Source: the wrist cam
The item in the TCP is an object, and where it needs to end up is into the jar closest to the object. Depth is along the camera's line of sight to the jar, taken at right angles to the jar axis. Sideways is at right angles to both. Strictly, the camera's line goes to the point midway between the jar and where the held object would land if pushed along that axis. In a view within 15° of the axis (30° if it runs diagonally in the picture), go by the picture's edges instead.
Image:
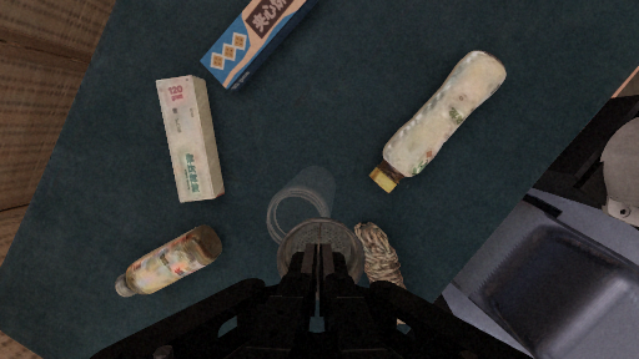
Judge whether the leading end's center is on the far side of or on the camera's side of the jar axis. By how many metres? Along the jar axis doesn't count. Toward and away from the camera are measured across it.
0.0276 m to the camera's side

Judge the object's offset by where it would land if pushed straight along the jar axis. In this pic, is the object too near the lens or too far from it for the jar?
Too near

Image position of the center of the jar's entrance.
[294, 222]

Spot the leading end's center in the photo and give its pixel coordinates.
[320, 249]

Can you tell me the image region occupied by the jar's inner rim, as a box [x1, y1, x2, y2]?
[268, 196, 321, 248]

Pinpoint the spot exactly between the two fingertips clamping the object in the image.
[318, 264]

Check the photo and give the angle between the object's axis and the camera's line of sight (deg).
26

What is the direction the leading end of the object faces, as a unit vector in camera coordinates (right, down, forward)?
[0.00, -0.20, 0.98]

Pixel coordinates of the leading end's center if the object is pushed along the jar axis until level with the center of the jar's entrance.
[329, 207]
